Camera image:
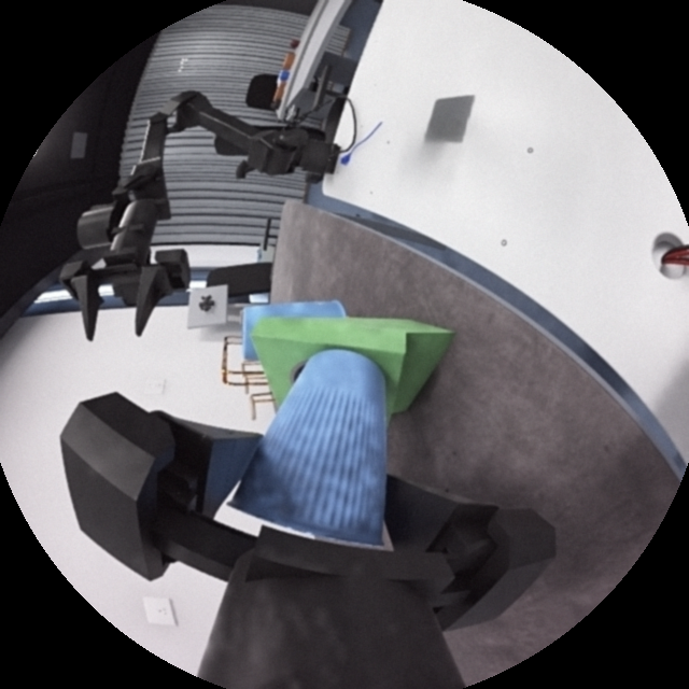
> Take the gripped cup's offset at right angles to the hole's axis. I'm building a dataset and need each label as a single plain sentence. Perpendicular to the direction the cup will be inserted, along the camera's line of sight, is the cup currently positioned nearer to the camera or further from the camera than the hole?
It is positioned nearer to the camera.
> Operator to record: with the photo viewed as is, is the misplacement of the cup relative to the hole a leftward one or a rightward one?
Rightward
